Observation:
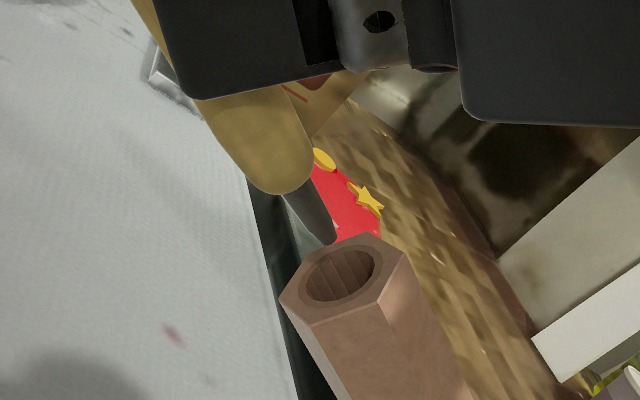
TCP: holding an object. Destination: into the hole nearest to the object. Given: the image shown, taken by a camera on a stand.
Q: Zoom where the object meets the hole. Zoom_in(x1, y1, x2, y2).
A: zoom_in(170, 40, 500, 370)
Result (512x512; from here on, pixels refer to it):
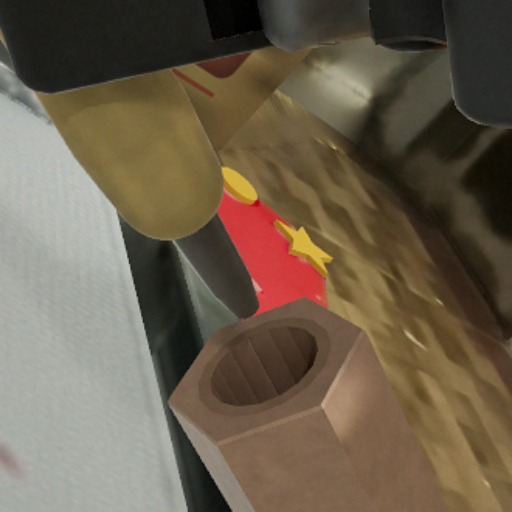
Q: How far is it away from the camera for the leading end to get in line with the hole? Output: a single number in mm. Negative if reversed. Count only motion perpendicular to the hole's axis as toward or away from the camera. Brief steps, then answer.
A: Leading end at (248, 311), hole at (263, 364)
Gap along the axis ≈ 11.4 mm
Pushed straight in, it lands at (280, 372)
Its miss has a component of 14.7 px nearer to the camera
Scale that way ≈ 4.02 px/mm
Offset = 14.7 / 4.02 = 3.7 mm
So: 3.7
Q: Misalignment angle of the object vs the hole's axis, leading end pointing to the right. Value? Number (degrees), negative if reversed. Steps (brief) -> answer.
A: Leading end at (248, 311)
30 mm back along its center line: (137, 136)
If it were straight, that would be at (152, 128)
The difference has a component of 17.3 px to the left
At about 8.07 px/mm, that's 17.3 / 8.07 = 2.1 mm
Its rear end leans asin(2.1 / 30) = 4° that way, so its leading end points to the right
So: 4
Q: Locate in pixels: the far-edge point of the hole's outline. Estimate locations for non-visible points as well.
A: (248, 336)
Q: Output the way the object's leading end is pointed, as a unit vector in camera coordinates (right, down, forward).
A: [0.47, 0.75, 0.47]
